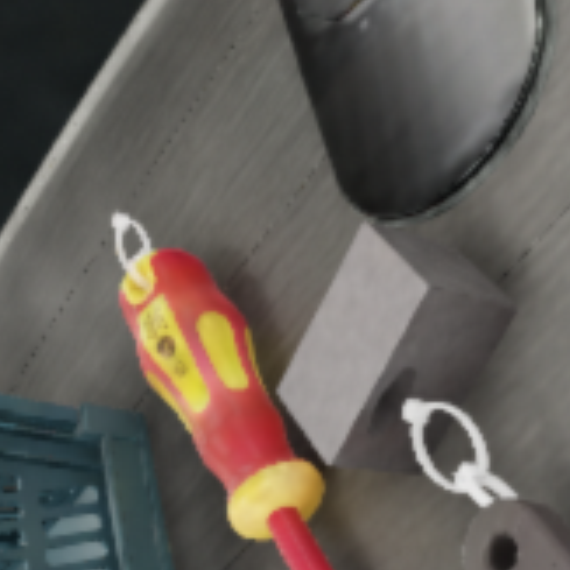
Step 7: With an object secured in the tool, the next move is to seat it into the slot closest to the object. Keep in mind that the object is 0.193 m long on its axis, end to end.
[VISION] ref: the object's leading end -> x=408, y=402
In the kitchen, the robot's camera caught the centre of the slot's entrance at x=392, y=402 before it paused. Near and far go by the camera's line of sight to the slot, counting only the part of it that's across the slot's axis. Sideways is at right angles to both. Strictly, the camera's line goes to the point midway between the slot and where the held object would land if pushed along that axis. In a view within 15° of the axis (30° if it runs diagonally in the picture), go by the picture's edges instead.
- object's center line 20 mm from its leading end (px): x=457, y=456
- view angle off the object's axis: 48°
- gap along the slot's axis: 1.3 mm
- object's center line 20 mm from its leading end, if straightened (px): x=456, y=458
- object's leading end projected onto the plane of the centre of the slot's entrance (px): x=406, y=398
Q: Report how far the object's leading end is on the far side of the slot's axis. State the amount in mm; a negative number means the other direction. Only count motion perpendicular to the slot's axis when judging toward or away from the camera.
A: 1.8
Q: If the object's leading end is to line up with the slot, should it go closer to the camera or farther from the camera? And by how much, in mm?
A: 1.8 mm closer
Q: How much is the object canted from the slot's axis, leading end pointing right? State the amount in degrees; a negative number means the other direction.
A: -1
